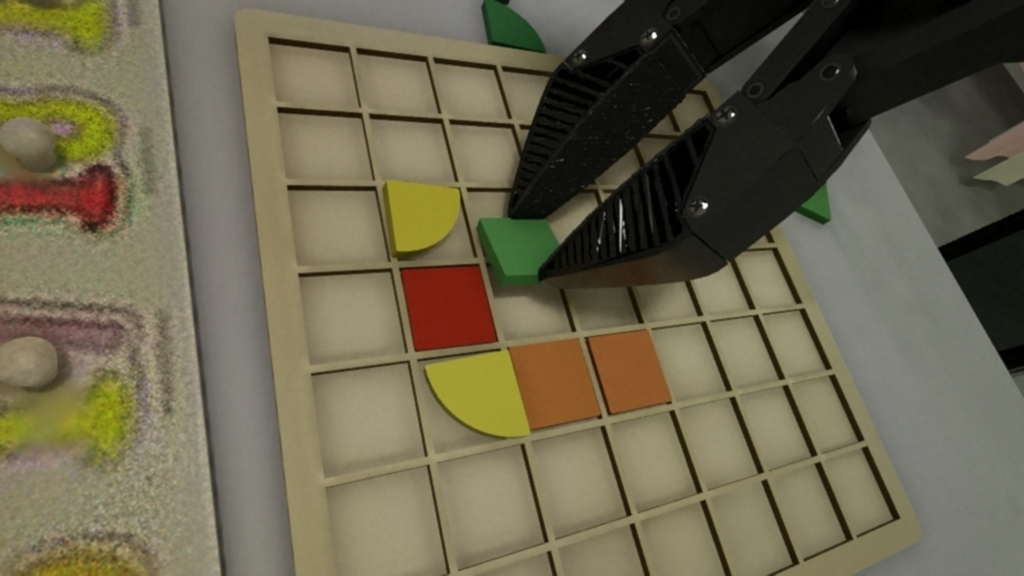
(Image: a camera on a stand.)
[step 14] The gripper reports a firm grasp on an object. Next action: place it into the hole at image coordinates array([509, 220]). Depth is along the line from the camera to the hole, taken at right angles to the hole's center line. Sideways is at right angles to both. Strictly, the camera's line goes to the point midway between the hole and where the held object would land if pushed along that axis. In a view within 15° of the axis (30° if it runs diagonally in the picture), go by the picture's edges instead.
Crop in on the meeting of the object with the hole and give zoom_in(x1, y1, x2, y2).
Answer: zoom_in(380, 110, 690, 420)
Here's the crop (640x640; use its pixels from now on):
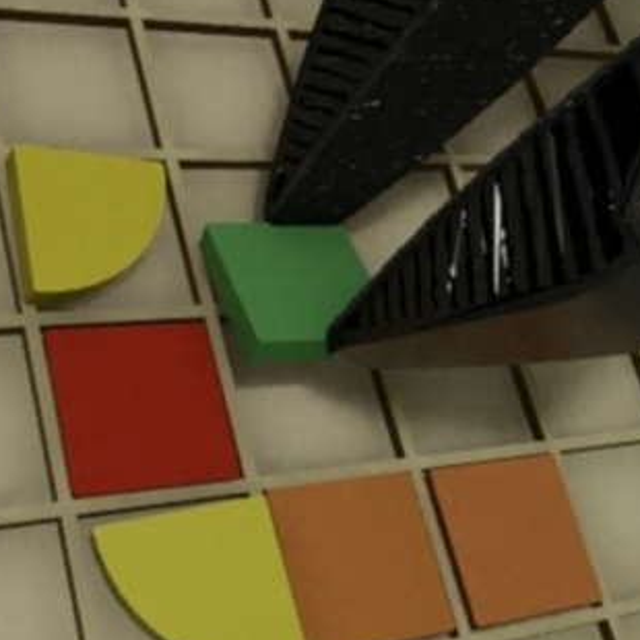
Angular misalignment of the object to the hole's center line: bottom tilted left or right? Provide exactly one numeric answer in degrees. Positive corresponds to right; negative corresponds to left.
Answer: 11
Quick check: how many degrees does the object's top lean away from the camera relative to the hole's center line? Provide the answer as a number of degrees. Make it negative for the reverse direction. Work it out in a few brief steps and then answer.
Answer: Bottom at (293, 299)
10 mm back along its center line: (315, 255)
If it were straight, that would be at (318, 270)
The difference has a component of 10.7 px away from the camera
At about 4.88 px/mm, that's 10.7 / 4.88 = 2.2 mm
Its top leans asin(2.2 / 10) = 13° that way, so its bottom points towards the camera
Answer: 13
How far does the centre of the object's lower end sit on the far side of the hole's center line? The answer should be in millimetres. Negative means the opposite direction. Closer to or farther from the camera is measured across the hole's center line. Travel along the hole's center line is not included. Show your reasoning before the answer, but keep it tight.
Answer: Bottom at (293, 299), hole at (268, 228)
Gap along the axis ≈ 4.6 mm
Pushed straight in, it lands at (282, 311)
Its miss has a component of 55.0 px towards the camera
Scale that way ≈ 4.61 px/mm
Offset = 55.0 / 4.61 = 11.9 mm
Answer: -11.9
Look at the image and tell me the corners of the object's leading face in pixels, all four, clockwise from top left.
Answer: (196, 243), (331, 244), (391, 355), (249, 363)
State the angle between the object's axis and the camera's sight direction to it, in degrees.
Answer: 51°
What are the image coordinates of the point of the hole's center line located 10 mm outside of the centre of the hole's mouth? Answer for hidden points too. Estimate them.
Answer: (291, 198)
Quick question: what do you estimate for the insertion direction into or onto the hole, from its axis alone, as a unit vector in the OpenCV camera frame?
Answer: [-0.39, 0.41, 0.83]
